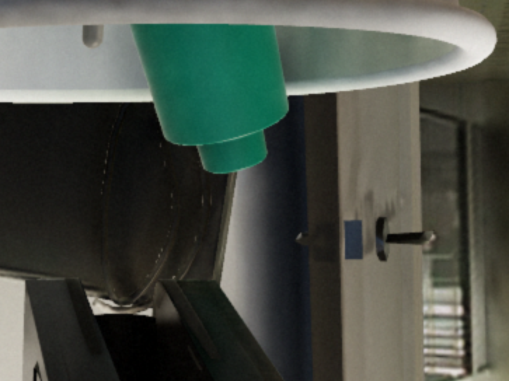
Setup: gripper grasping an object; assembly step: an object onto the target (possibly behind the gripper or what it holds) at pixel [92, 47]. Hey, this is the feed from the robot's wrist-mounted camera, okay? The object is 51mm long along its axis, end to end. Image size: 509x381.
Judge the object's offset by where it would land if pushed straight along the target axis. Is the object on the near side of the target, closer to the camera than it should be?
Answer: No
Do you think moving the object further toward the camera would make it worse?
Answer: No
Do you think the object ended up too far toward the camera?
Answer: No
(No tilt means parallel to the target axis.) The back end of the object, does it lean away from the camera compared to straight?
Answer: No
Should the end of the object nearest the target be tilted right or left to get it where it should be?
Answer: right
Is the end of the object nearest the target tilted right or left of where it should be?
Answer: left
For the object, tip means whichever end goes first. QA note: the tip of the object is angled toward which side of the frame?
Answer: Left
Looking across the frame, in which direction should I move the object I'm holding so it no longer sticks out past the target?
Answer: To the left.
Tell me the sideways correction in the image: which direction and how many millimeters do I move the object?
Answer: Left, 1.8 mm
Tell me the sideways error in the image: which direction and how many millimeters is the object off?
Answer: Right, 1.8 mm
